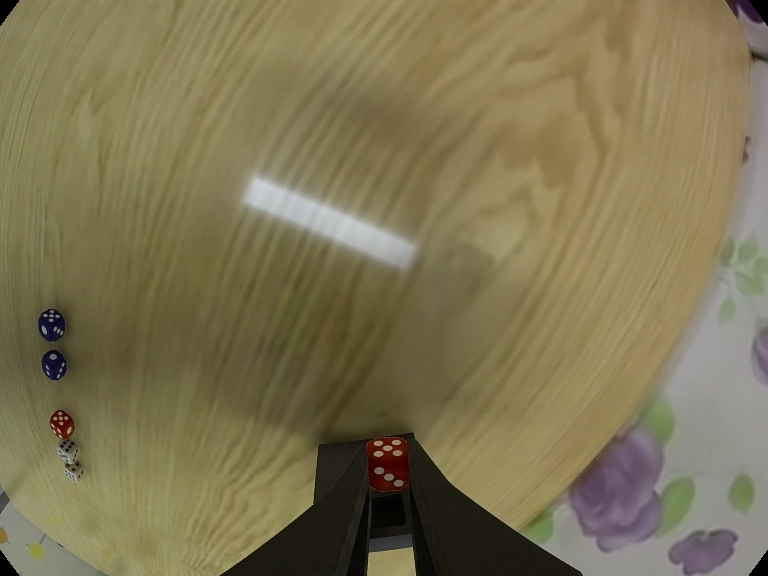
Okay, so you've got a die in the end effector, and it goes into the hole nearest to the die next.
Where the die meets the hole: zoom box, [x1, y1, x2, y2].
[310, 420, 460, 570]
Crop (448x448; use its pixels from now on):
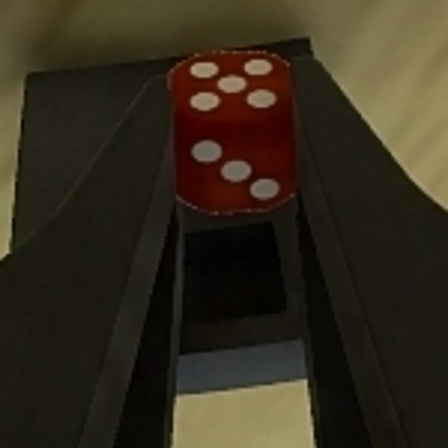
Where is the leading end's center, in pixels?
(235, 175)
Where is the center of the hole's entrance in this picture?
(222, 272)
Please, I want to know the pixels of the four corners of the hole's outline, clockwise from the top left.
(162, 235), (273, 220), (288, 311), (168, 326)
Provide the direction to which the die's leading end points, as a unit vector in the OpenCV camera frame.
[0.03, 0.99, 0.14]
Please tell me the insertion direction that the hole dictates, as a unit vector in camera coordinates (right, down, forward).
[0.12, 0.94, 0.32]
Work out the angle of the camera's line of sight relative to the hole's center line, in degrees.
32.1
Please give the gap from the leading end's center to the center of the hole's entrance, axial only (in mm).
17.2
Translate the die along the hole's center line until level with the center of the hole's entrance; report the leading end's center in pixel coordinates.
(250, 251)
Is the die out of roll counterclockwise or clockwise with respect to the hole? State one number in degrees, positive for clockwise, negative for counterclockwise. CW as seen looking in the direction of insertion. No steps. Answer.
2.8
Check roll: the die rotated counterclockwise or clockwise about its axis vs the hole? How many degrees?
2.8 degrees clockwise
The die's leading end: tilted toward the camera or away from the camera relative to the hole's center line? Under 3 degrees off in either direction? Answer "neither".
Toward
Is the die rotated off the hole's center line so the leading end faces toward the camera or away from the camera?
Toward
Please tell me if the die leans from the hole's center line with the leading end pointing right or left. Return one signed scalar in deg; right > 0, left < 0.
-6.8
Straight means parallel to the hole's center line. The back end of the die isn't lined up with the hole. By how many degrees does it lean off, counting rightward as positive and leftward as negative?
+6.8°
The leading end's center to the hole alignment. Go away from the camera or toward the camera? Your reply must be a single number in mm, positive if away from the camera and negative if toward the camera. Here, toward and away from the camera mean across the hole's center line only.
-2.5
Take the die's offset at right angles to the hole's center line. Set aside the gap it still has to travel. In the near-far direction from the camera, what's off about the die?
It's too far from the camera.
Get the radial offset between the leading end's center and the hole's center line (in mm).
4.7
